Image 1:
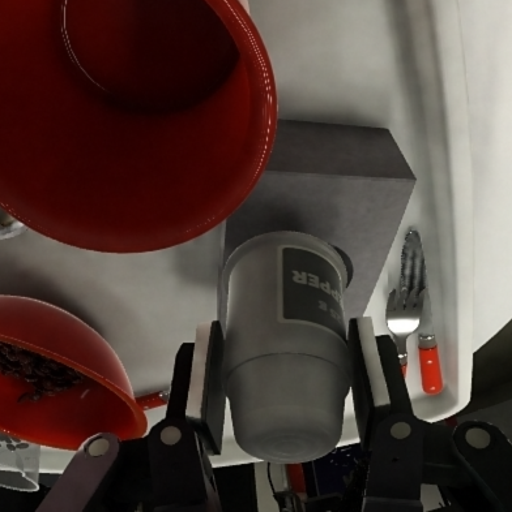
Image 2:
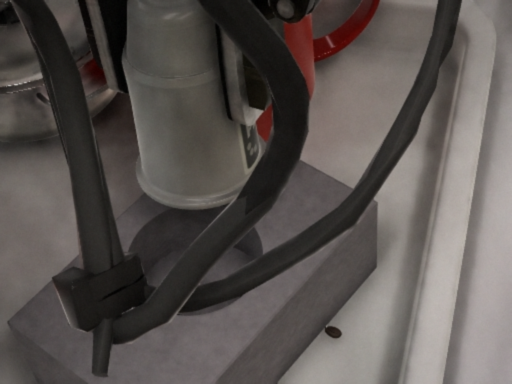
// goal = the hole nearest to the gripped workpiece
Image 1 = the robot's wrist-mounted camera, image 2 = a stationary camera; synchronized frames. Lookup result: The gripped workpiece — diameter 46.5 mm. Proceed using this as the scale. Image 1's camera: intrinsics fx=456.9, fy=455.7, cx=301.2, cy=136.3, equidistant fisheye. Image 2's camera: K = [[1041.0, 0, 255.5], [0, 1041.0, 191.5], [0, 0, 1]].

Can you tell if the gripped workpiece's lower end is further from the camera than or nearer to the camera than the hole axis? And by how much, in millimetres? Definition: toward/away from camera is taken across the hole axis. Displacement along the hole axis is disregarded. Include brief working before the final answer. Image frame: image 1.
Image 1: leading end at x=285, y=278, hole at x=300, y=278
Image 2: leading end at x=202, y=165, hole at x=194, y=257
Let g be the gap along the axis, d the offset away from image 1's camera, and s the offset to the right in image 1
s ≈ -6.1 mm
In image 1 it looks -0.9 mm out along the axis: 0.76 g + 0.65 d + 0.01 s = -0.9
In image 2 it looks 30.5 mm out along the axis: 0.59 g - 0.64 d - 0.48 s = 30.5
Solving: g = 20.0 mm, d = -24.7 mm
Answer: Nearer, 24.7 mm

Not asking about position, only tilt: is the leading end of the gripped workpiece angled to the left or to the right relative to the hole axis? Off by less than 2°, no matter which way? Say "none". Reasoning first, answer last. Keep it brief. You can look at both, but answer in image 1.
Leading end at x=285, y=278
50 mm back along its center line: x=286, y=387
If it were straight, that would be at x=301, y=395
The difference has a component of 12.5 px to the left
At about 3.33 px/mm, that's 12.5 / 3.33 = 3.8 mm
Its back end leans asin(3.8 / 50) = 4° that way, so its leading end points to the right
Answer: Right

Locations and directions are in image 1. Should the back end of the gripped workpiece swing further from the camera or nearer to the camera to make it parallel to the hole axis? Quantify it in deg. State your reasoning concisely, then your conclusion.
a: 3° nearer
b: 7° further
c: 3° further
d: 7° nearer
If it were straight, the gripped workpiece would be seen about 49° from end-on
It's seen about 42° from end-on
Its back end leans 49 - 42 = 7° nearer to the camera, so its leading end points further from the camera
Answer: b
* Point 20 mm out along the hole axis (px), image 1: x=306, y=313
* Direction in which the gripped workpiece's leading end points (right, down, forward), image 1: [-0.04, -0.41, 0.91]
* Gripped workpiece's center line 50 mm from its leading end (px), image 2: x=182, y=46
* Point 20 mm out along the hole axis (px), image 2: x=186, y=222
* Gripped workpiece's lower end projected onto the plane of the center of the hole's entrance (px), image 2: x=209, y=201
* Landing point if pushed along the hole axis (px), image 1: x=280, y=242

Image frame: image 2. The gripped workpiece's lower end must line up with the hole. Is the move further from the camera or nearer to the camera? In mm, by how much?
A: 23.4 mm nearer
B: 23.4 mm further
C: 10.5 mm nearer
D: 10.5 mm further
A

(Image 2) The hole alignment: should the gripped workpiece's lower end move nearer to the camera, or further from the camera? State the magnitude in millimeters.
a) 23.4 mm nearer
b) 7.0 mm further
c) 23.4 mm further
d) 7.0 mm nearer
a

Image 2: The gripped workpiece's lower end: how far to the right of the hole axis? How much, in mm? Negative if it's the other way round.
9.2

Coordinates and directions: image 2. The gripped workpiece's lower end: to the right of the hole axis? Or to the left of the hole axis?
Right
